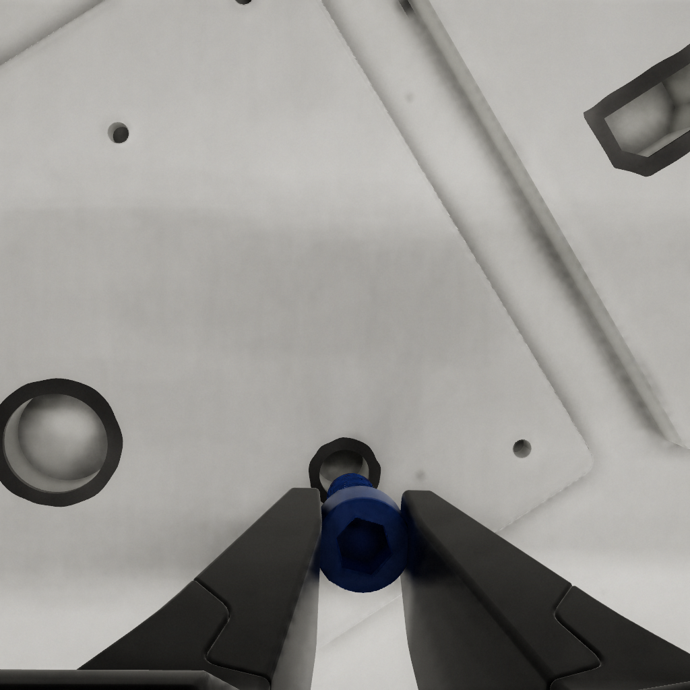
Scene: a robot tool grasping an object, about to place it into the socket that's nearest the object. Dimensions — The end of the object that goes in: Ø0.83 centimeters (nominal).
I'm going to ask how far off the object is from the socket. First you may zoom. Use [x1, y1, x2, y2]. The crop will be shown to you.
[250, 440, 420, 610]
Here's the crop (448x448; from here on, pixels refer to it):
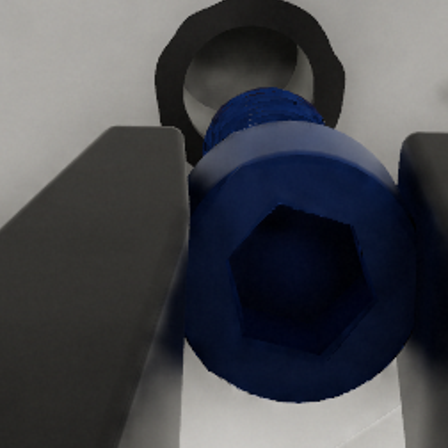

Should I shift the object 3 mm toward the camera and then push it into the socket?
No. Tilt the object's back end 5.0° away from the camera, pivoting on its leading end. Then make that move, and slide it straight in.
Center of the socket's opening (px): [249, 90]
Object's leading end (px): [266, 148]
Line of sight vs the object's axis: 13.4°
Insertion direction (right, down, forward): [-0.10, -0.11, 0.99]
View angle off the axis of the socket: 16.7°
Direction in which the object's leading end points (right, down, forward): [-0.06, -0.03, 1.00]
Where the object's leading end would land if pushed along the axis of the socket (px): [258, 127]
